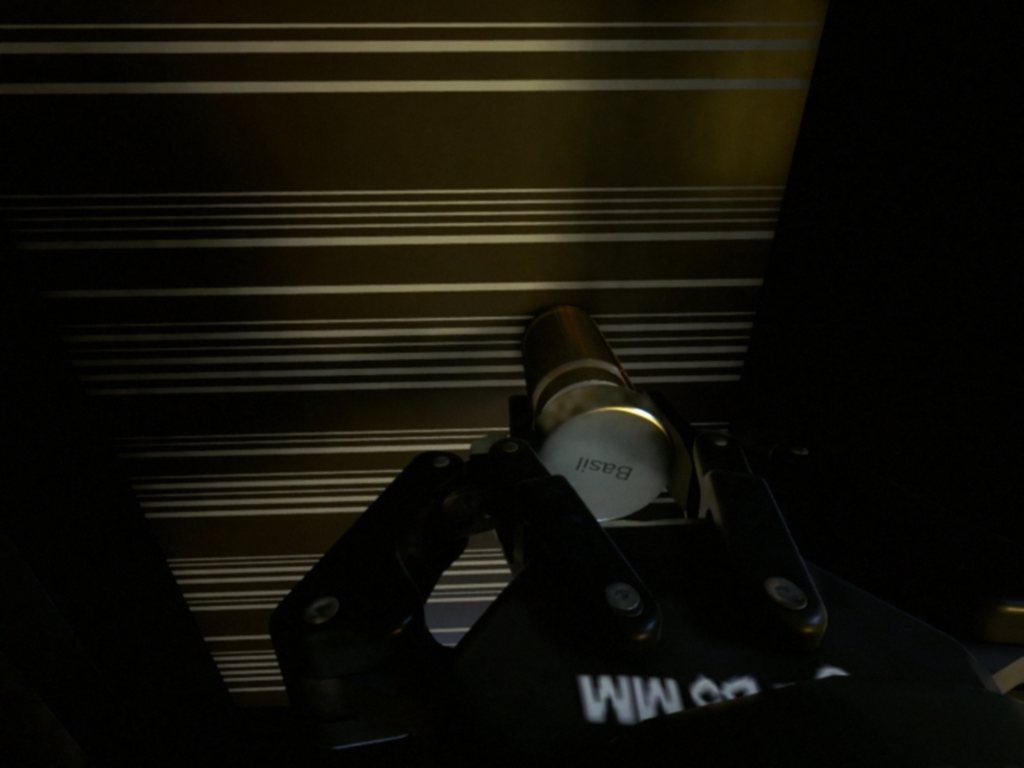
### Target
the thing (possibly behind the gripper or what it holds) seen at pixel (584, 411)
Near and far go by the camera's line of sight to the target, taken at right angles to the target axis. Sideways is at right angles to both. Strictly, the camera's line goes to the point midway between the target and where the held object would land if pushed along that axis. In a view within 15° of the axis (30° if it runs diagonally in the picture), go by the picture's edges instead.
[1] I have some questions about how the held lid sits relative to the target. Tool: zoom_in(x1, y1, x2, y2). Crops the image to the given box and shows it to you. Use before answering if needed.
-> zoom_in(390, 260, 690, 560)
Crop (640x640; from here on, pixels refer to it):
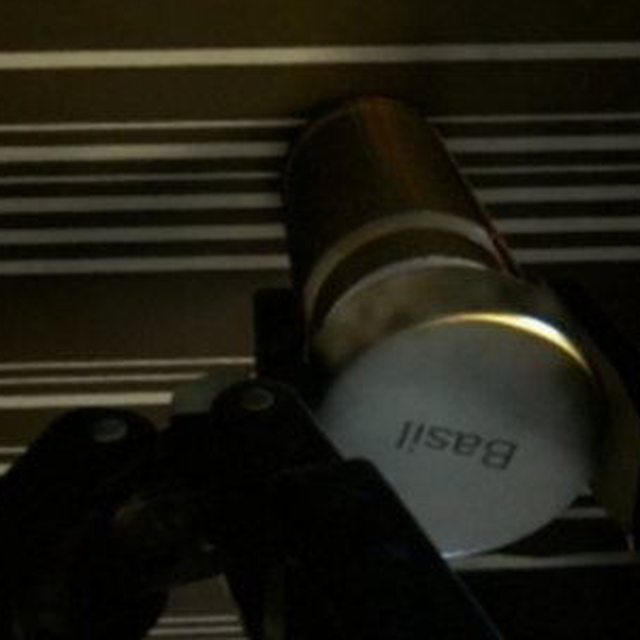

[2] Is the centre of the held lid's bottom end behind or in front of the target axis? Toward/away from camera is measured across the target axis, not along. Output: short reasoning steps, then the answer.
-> Leading end at (438, 389), target at (414, 322)
Gap along the axis ≈ 33.4 mm
Pushed straight on, it lands at (402, 288)
Its miss has a component of 36.0 px toward the viewer
Scale that way ≈ 4.61 px/mm
Offset = 36.0 / 4.61 = 7.8 mm
=> in front

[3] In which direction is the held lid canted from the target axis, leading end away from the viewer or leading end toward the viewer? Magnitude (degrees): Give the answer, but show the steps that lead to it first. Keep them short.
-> Leading end at (438, 389)
10 mm back along its center line: (451, 429)
If it were straight, that would be at (451, 427)
The difference has a component of 1.0 px away from the viewer
At about 5.53 px/mm, that's 1.0 / 5.53 = 0.2 mm
Its rear end leans asin(0.2 / 10) = 1° that way, so its leading end points toward the viewer
=> toward, 1°

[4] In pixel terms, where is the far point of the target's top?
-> (444, 410)

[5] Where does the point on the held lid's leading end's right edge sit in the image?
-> (578, 345)

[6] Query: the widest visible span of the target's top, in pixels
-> 227 px

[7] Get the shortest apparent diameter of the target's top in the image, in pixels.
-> 192 px

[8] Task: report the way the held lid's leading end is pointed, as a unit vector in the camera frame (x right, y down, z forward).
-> [-0.03, -0.46, 0.89]

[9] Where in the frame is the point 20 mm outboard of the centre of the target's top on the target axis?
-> (434, 381)

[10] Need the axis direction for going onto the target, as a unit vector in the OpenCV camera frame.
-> [-0.03, -0.45, 0.89]
